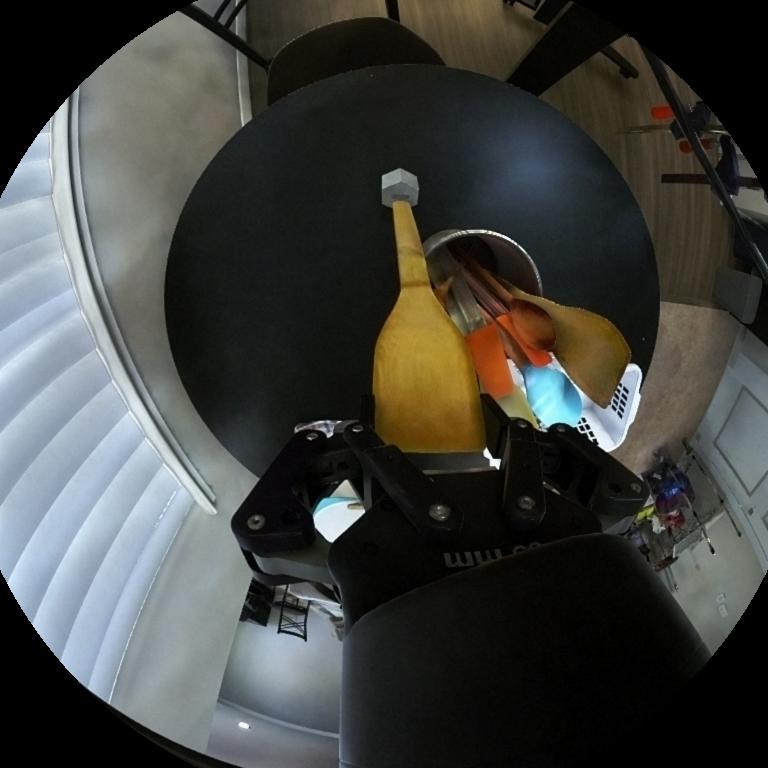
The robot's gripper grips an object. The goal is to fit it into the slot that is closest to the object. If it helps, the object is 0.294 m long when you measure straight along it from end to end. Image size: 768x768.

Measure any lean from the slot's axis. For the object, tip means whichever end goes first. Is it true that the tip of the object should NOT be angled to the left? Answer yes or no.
yes

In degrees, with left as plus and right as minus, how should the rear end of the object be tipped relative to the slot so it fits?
+2°

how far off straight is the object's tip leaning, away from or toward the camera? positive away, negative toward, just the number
+16°

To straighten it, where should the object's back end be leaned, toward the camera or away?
It should be leaned away from the camera.
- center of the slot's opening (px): (400, 196)
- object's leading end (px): (400, 202)
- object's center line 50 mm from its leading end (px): (403, 220)
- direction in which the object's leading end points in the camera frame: [-0.02, -0.85, 0.53]
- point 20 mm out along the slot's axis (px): (401, 206)
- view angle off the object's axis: 23°
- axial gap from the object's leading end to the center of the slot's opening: 12.7 mm
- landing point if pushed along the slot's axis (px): (400, 196)
